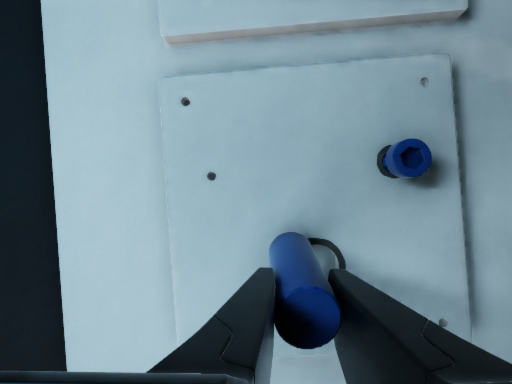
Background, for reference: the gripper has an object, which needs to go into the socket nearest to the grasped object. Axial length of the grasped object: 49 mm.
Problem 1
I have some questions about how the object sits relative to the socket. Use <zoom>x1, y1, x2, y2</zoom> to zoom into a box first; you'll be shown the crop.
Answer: <zoom>220, 180, 370, 330</zoom>
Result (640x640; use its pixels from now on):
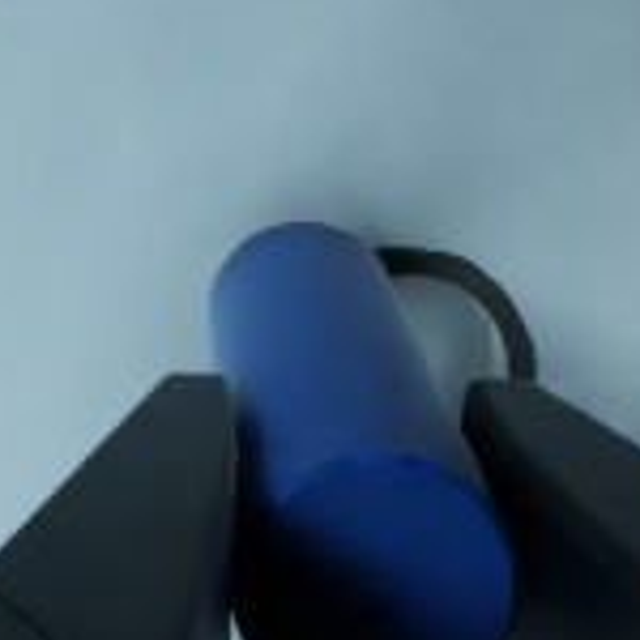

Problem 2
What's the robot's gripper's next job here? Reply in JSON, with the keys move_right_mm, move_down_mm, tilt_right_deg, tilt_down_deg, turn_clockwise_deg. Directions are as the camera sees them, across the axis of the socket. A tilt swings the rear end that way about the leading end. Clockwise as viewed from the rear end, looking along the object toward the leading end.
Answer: {"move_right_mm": 10.0, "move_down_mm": 6.1, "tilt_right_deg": -2, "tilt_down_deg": -9, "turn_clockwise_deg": 0}
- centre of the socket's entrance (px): (411,372)
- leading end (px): (301,310)
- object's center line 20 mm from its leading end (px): (325,396)
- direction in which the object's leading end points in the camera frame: [0.01, -0.15, 0.99]
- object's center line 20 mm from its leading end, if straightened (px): (318,354)
